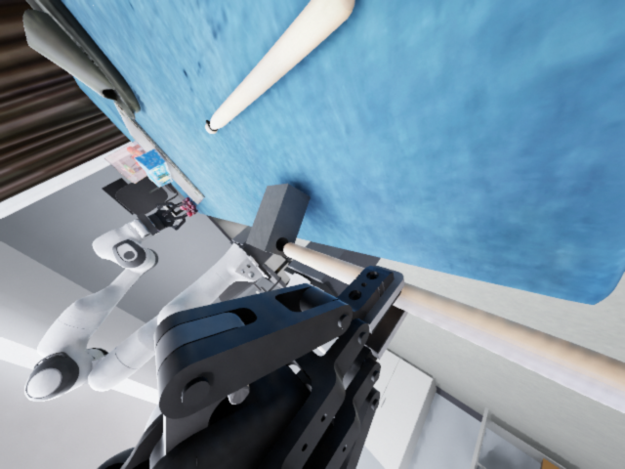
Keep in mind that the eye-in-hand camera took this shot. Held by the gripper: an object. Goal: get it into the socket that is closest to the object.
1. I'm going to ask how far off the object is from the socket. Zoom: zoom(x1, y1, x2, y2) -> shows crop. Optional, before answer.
zoom(260, 210, 360, 310)
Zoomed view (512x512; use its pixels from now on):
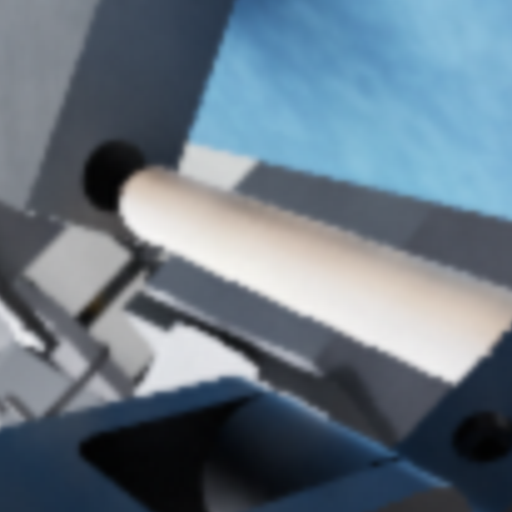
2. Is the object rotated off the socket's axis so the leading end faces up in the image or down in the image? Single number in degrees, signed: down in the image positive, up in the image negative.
-2
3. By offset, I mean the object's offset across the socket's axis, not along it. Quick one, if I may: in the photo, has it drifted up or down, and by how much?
Down, 2.3 mm
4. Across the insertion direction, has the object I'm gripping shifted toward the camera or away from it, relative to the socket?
It has shifted away from the camera.
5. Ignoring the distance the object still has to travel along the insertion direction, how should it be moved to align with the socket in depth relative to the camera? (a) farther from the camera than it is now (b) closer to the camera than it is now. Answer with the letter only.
b
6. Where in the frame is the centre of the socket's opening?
[115, 176]
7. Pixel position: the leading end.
[142, 197]
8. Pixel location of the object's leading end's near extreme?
[119, 189]
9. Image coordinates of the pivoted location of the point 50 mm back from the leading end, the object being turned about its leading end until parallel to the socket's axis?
[300, 252]
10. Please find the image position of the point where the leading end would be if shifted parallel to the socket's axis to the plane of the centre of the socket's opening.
[129, 192]
